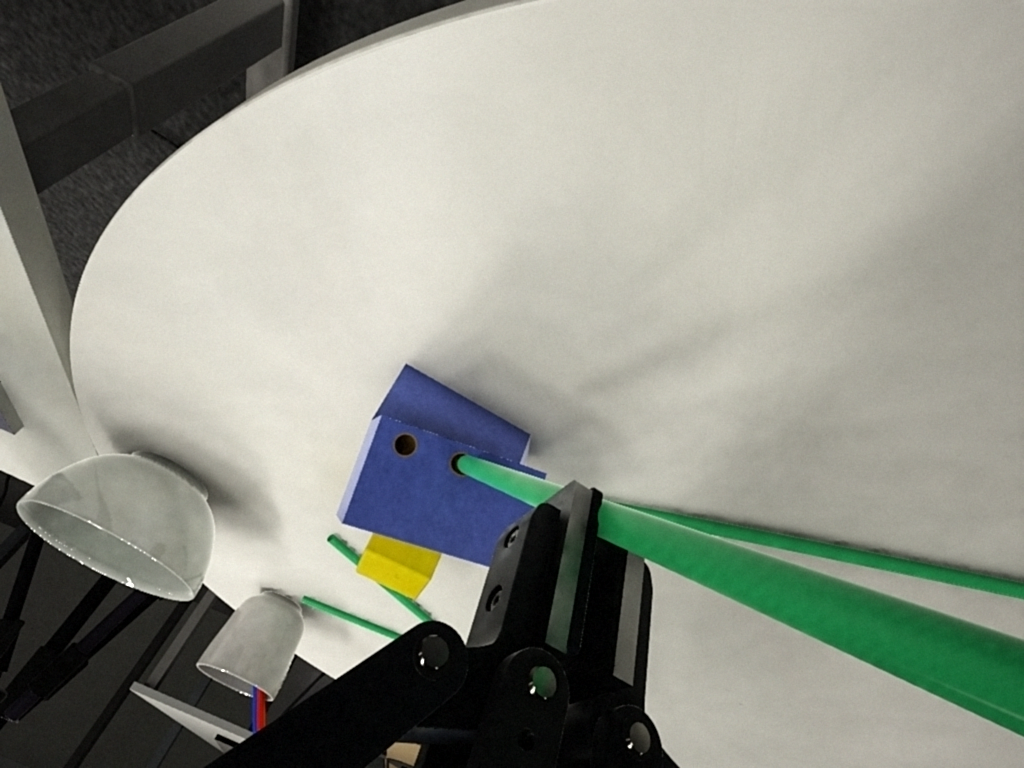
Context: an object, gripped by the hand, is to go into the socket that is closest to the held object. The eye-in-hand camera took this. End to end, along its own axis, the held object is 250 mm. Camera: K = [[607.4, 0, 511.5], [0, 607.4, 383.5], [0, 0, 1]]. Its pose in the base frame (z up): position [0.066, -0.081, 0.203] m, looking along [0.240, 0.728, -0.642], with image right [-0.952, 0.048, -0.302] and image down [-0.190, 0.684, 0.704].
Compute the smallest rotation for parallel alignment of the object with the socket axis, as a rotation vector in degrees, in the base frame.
[4, -2, 1]

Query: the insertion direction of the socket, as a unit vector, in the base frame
[0.51, 0.75, -0.42]

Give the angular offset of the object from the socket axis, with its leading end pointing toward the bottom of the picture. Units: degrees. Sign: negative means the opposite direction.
-5

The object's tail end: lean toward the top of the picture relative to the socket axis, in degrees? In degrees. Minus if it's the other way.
-5

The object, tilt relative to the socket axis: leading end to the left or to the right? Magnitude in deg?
right, 2°

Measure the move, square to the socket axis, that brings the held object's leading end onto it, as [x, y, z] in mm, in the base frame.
[-0.1, 0.0, -0.1]

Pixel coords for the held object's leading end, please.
(467, 464)

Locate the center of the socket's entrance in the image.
(462, 464)

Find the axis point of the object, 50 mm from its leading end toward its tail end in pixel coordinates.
(498, 477)

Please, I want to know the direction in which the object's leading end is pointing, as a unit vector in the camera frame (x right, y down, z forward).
[-0.30, 0.04, 0.95]

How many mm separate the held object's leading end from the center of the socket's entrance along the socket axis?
Can't tell exactly from nearly end-on: roughly 0 to 24 mm. A side view would settle it.

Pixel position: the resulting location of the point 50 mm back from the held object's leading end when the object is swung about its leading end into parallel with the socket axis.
(503, 465)

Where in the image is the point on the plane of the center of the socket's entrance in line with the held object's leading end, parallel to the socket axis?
(461, 464)

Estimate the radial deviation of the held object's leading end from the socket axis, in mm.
0.2 mm
